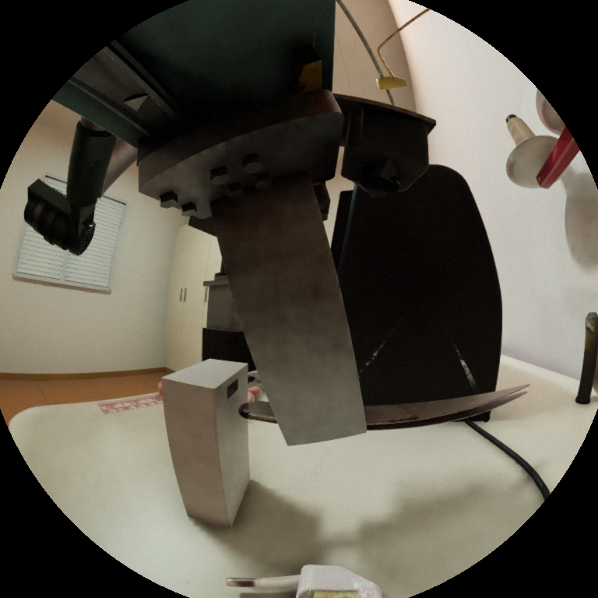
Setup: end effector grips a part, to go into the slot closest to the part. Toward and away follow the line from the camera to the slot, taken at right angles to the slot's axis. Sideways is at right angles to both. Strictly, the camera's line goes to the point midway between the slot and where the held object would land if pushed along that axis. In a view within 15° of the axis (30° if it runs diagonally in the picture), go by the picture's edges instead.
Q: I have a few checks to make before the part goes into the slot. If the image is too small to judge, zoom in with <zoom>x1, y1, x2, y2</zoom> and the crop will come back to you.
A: <zoom>200, 360, 300, 460</zoom>
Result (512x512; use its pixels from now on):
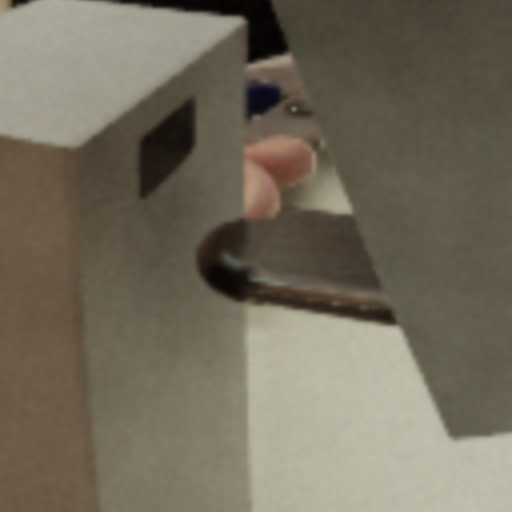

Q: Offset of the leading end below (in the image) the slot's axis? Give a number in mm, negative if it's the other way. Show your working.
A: Leading end at (199, 244), slot at (168, 146)
Gap along the axis ≈ 2.5 mm
Pushed straight in, it lands at (164, 239)
Its miss has a component of 92.8 px down in the image
Scale that way ≈ 14.0 px/mm
Offset = 92.8 / 14.0 = 6.6 mm
So: 6.6

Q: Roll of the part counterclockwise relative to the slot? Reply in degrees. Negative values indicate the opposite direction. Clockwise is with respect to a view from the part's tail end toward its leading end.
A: 12

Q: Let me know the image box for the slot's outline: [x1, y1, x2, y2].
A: [138, 93, 195, 206]

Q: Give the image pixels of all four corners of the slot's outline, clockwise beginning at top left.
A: (138, 141), (195, 93), (195, 150), (139, 206)

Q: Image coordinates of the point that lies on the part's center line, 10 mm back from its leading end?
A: (342, 265)

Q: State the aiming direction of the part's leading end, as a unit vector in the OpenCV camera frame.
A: [-1.00, -0.07, 0.04]

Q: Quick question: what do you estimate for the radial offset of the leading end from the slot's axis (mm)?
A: 6.8 mm
